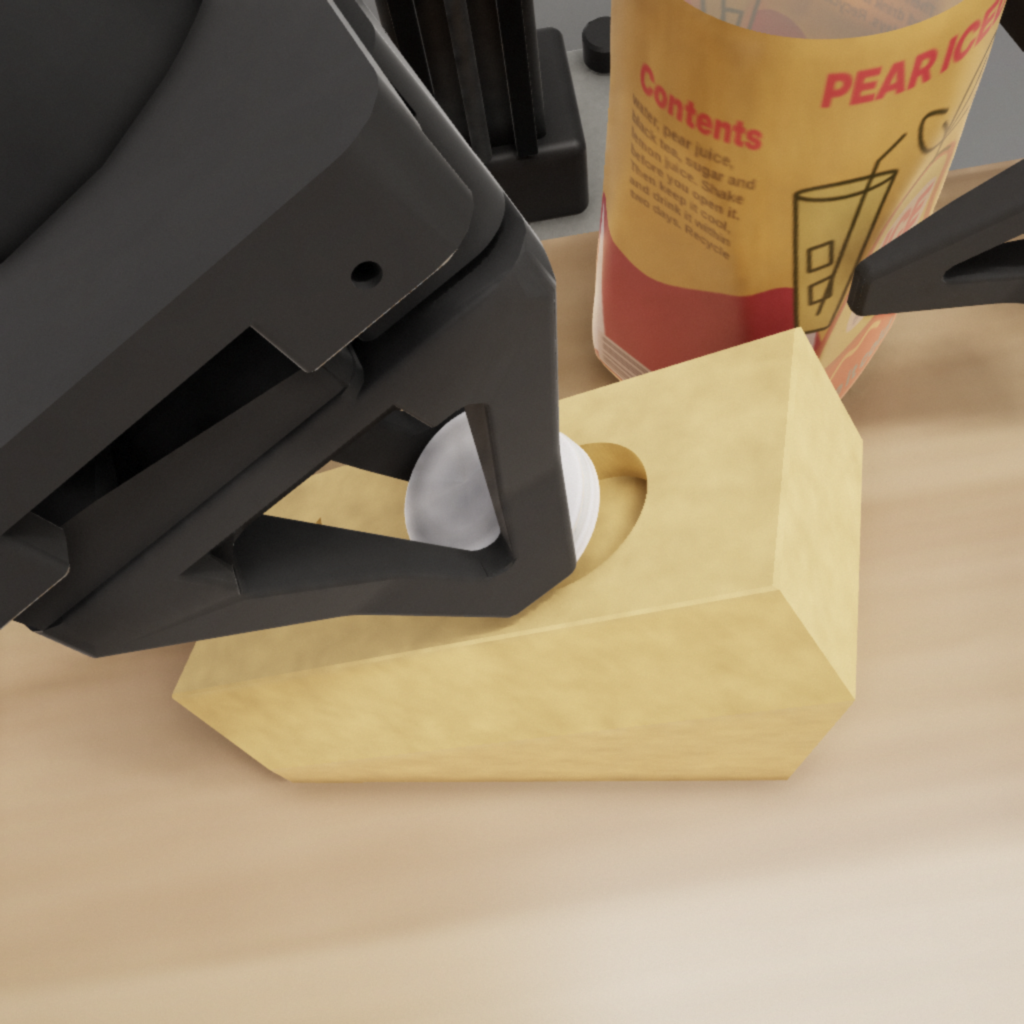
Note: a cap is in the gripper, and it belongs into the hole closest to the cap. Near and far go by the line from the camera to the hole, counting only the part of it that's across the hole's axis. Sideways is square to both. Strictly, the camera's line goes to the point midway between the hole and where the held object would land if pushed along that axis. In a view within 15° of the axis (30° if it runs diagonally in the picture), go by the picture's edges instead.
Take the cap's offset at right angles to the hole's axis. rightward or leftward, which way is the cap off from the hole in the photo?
leftward

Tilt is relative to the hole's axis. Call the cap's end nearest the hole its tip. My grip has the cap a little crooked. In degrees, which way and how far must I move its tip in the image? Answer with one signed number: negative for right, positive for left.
14°

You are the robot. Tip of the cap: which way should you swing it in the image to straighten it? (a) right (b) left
b

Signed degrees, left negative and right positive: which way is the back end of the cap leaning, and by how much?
-14°

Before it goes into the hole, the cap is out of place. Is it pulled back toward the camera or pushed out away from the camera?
Pulled back

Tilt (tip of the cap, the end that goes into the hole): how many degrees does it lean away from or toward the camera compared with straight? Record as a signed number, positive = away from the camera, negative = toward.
12°

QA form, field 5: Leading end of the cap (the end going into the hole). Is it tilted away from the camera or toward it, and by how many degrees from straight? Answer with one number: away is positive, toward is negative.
12°

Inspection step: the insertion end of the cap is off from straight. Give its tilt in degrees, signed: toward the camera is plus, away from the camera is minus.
-12°
